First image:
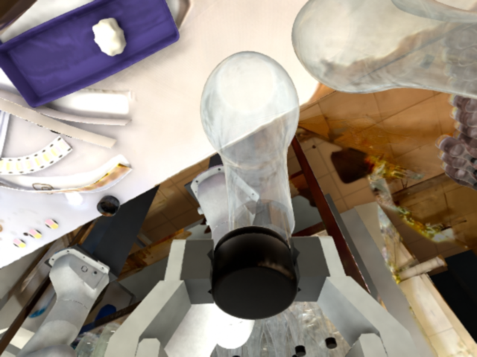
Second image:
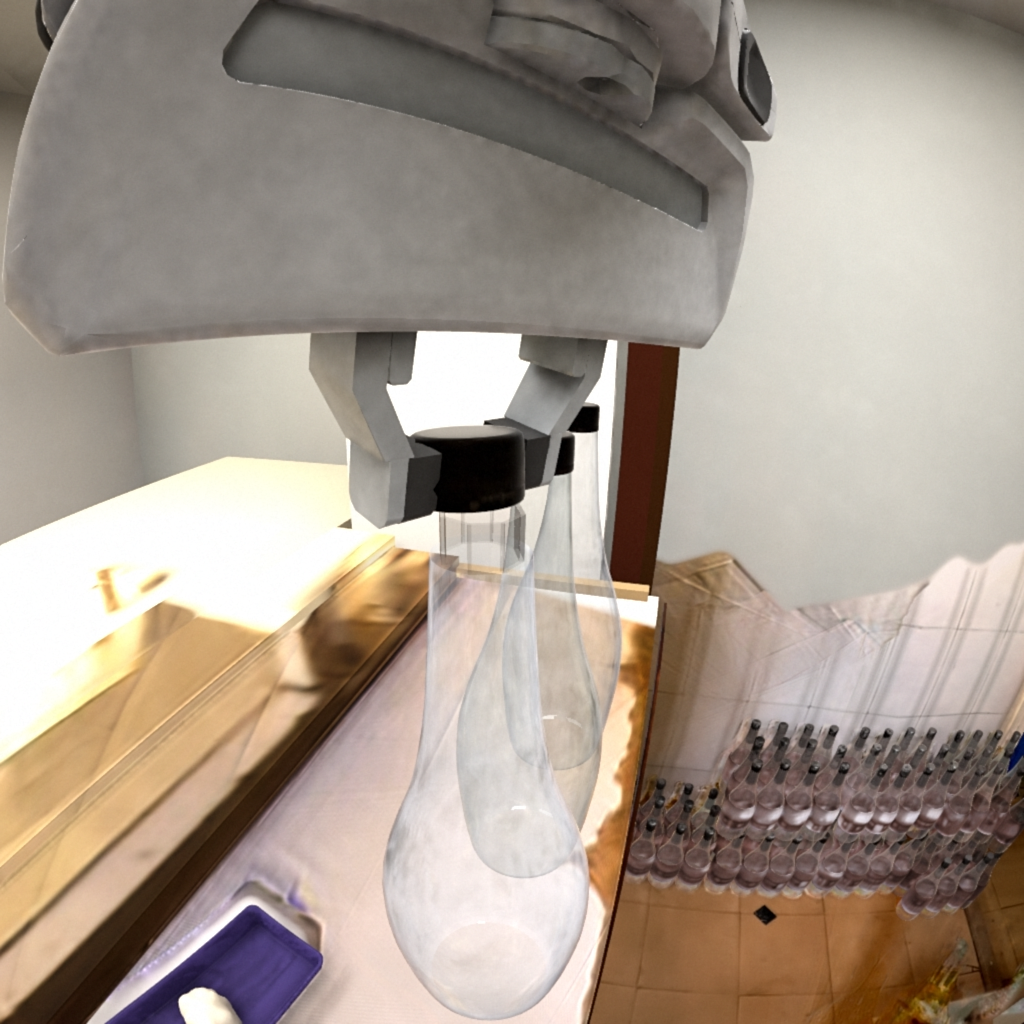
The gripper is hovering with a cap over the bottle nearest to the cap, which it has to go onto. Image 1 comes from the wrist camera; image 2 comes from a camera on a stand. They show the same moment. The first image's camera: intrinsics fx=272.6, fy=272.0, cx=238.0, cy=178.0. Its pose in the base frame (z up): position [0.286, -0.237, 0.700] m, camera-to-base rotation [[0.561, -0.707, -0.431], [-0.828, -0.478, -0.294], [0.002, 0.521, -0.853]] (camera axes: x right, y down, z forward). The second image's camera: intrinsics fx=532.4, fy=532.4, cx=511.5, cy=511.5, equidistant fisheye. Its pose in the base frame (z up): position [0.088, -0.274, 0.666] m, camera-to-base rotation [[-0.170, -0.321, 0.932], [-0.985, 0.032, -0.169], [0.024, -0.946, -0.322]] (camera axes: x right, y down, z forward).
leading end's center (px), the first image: (251, 256)
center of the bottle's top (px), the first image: (263, 246)
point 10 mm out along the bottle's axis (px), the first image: (265, 266)
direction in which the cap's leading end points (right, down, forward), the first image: [-0.01, -0.47, 0.88]
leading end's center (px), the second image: (468, 497)
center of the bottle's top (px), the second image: (481, 510)
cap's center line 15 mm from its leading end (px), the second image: (466, 441)
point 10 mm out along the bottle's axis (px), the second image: (481, 474)
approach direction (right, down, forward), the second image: [-0.02, 0.95, 0.32]
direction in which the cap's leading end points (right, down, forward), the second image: [0.01, 0.96, 0.28]
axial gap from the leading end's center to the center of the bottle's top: 4.6 mm
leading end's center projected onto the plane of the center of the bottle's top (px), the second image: (468, 514)
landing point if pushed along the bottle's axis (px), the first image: (251, 247)
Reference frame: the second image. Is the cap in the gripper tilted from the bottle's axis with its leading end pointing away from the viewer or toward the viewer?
toward
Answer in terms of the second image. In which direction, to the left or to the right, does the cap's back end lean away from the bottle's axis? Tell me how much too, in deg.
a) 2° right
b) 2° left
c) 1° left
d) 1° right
b
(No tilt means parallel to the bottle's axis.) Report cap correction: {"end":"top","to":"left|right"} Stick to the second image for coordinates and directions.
{"end":"top","to":"right"}
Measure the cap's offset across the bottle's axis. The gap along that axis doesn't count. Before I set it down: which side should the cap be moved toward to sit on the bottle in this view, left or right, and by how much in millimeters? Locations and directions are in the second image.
Right, 3.5 millimeters
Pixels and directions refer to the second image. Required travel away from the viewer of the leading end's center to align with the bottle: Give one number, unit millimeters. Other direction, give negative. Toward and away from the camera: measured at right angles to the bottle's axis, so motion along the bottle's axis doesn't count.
3.5
